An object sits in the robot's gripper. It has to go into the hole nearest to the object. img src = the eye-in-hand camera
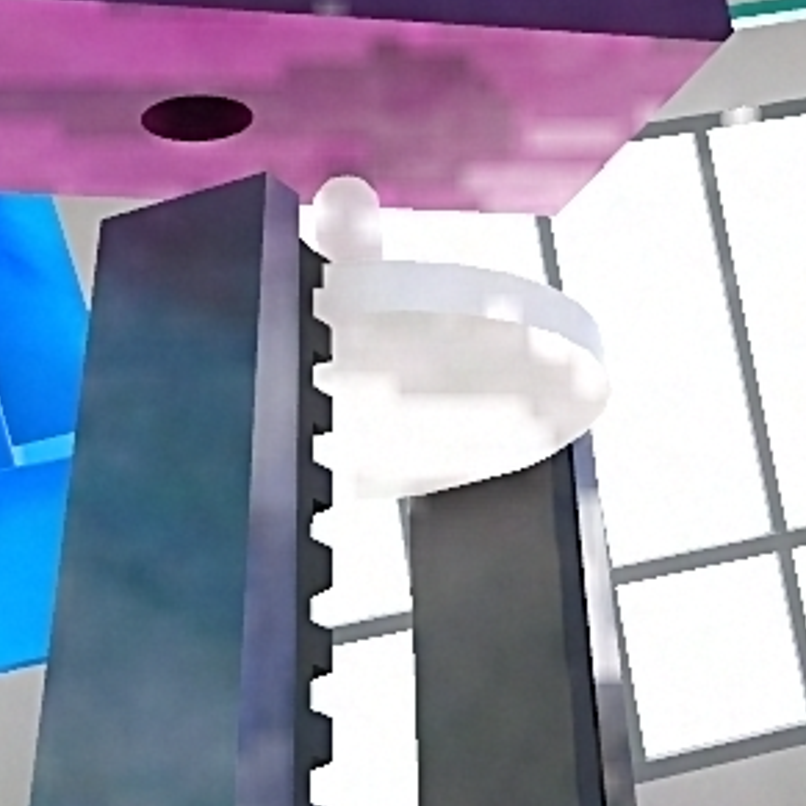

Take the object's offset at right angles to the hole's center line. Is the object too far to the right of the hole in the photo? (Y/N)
Y
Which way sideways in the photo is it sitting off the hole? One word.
right
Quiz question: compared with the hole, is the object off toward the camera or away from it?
Away from it
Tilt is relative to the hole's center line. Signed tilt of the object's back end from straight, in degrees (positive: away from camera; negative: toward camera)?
-6°
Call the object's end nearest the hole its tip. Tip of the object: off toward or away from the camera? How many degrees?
Away, 6°
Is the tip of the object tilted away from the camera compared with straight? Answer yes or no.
yes
